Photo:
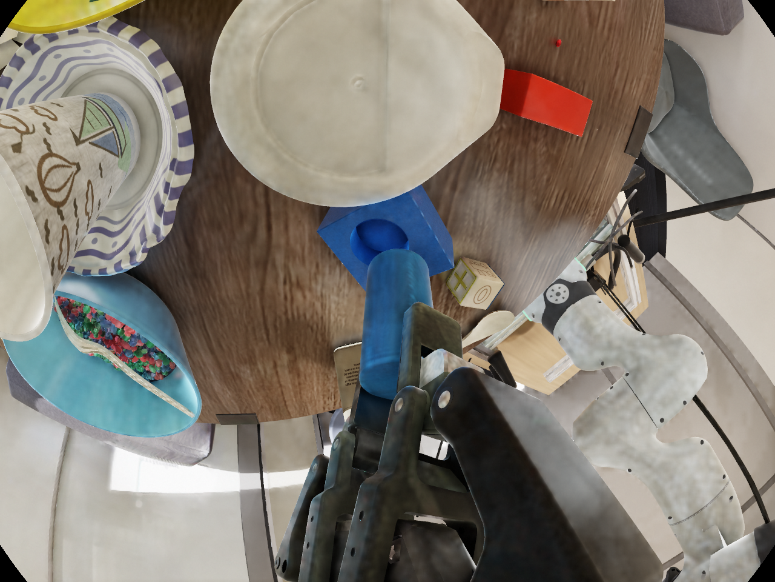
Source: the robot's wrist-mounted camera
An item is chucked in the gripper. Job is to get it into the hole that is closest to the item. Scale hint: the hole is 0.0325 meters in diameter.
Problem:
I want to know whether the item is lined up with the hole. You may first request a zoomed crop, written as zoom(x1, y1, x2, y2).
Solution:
zoom(300, 160, 530, 390)
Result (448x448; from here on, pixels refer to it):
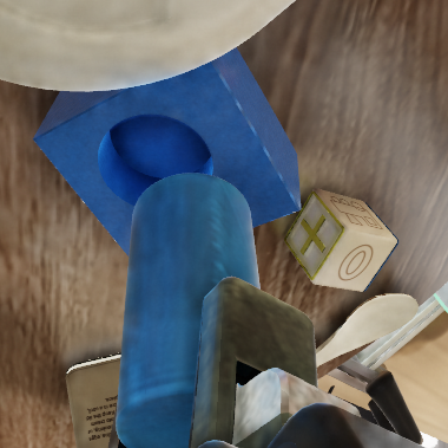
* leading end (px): (191, 219)
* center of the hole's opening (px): (154, 165)
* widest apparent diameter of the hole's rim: 116 px
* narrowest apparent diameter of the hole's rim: 95 px
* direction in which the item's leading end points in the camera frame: [0.01, -0.69, 0.72]
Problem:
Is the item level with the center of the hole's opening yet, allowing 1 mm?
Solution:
no
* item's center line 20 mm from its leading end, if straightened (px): (183, 274)
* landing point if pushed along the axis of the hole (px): (199, 167)
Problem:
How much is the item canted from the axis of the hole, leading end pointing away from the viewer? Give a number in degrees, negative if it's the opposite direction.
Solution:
-1
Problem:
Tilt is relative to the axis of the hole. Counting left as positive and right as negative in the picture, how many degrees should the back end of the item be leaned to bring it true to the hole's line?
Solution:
6°
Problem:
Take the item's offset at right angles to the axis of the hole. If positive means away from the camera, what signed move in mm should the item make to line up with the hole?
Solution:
+2.4 mm
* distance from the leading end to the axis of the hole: 12.6 mm
